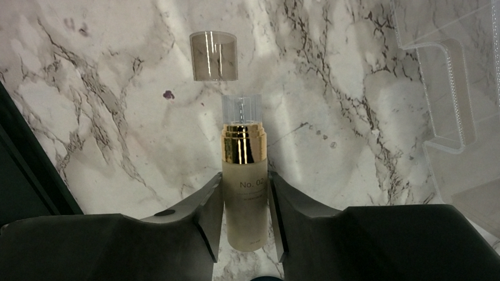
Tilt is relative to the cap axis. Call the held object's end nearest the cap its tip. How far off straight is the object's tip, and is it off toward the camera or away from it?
5°, away from the camera
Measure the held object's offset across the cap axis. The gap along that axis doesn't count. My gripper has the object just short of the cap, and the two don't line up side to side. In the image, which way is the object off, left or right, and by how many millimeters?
Right, 17.6 mm
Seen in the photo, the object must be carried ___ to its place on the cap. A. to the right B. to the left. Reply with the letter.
B
